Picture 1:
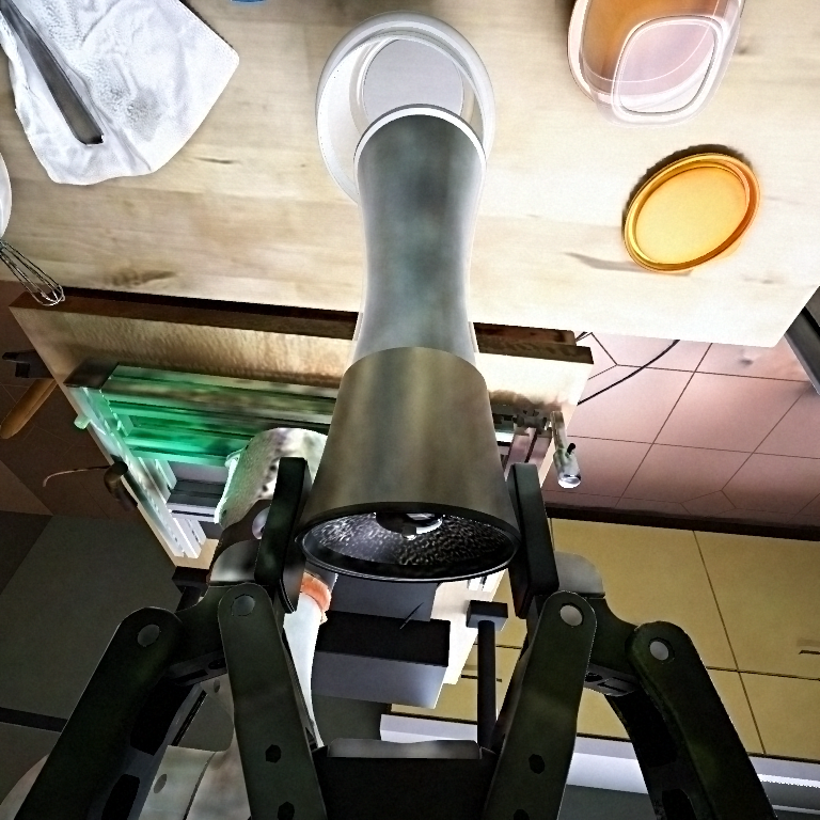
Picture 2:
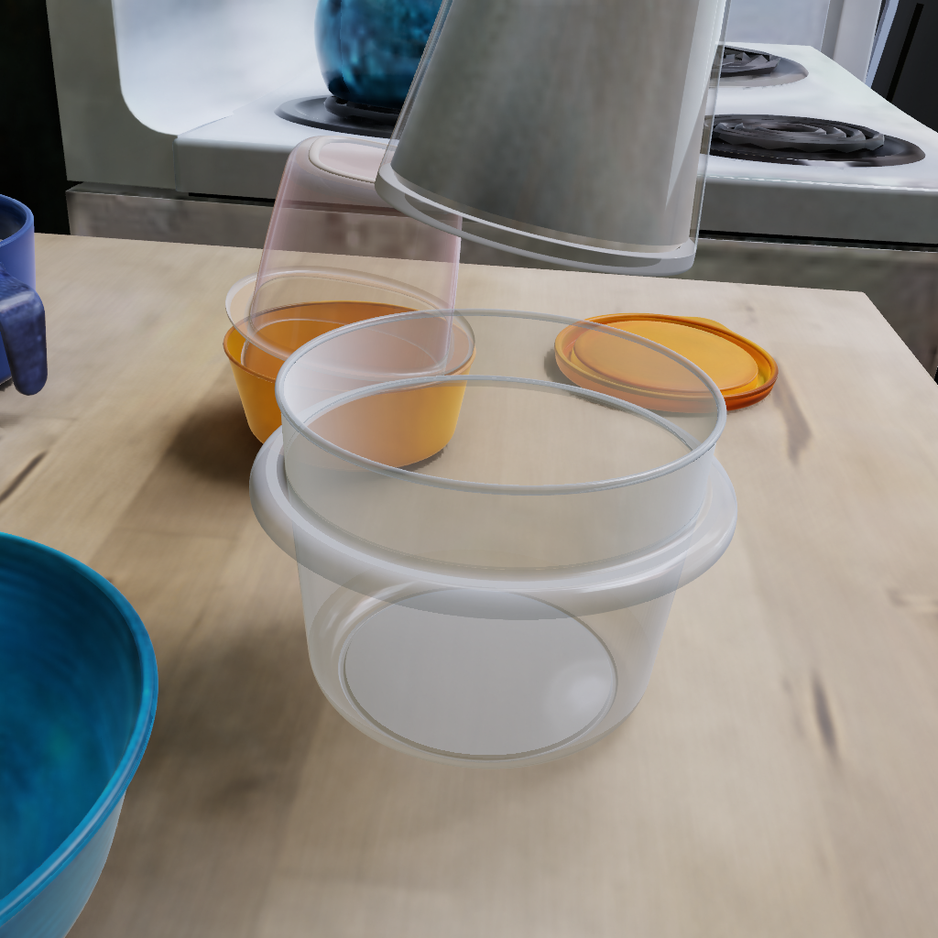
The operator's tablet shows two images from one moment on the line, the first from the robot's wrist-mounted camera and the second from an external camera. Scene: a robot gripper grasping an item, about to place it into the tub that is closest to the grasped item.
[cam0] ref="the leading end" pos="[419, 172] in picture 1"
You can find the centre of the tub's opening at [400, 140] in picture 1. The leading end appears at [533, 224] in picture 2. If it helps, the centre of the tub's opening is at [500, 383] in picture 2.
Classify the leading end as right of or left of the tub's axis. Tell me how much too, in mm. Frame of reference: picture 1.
right, 13.0 mm

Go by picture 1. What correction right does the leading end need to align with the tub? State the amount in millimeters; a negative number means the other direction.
-13.0

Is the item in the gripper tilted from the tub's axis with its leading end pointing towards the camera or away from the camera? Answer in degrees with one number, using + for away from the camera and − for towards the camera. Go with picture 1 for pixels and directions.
-8

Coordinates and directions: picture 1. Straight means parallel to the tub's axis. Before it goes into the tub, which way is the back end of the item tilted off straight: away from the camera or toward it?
The back end is tilted 8° away from the camera.

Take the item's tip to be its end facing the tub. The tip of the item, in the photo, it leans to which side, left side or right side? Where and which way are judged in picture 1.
left

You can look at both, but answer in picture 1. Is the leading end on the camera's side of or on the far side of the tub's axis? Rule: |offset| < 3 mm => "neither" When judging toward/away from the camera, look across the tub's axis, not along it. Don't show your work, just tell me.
neither

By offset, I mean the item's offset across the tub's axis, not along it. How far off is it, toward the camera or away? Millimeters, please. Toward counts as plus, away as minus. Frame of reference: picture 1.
-1.0 mm

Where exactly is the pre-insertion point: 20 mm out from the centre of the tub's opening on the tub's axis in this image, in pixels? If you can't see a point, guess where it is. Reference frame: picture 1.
[395, 155]

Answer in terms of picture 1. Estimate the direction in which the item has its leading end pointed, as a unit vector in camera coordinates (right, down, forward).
[0.03, -0.84, 0.55]

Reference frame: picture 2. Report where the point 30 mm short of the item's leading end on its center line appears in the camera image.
[574, 61]

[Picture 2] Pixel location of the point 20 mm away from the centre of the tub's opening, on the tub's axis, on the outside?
[507, 283]

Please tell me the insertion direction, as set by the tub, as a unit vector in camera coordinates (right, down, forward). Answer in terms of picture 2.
[-0.05, 0.88, 0.46]

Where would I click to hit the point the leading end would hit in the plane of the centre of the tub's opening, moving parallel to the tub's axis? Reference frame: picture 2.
[522, 361]

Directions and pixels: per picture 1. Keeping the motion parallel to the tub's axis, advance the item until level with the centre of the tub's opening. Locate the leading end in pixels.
[424, 150]

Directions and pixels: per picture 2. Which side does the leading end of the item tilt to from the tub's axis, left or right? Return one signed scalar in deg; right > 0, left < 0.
-10

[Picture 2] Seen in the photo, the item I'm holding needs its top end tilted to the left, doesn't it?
Yes

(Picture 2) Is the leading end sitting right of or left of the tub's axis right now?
right

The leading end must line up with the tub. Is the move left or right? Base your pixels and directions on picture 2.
left
